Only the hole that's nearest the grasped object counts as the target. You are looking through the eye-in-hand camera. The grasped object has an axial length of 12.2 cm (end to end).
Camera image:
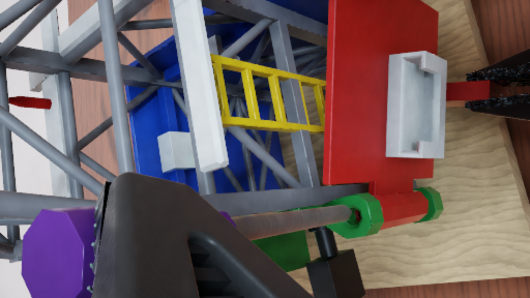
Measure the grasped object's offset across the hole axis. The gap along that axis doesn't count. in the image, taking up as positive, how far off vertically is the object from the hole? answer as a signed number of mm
+2 mm
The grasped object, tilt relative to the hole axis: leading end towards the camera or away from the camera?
away
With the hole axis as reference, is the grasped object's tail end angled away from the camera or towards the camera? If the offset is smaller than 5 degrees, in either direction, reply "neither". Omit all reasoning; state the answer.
towards
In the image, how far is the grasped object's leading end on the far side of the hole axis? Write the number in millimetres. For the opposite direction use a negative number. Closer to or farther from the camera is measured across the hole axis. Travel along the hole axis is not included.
-2
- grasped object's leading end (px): (349, 212)
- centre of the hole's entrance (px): (351, 216)
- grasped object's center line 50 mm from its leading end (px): (283, 222)
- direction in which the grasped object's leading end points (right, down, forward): [0.52, 0.05, 0.85]
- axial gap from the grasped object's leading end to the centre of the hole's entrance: 4 mm
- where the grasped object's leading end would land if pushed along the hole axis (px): (354, 211)
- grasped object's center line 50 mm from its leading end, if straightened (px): (260, 225)
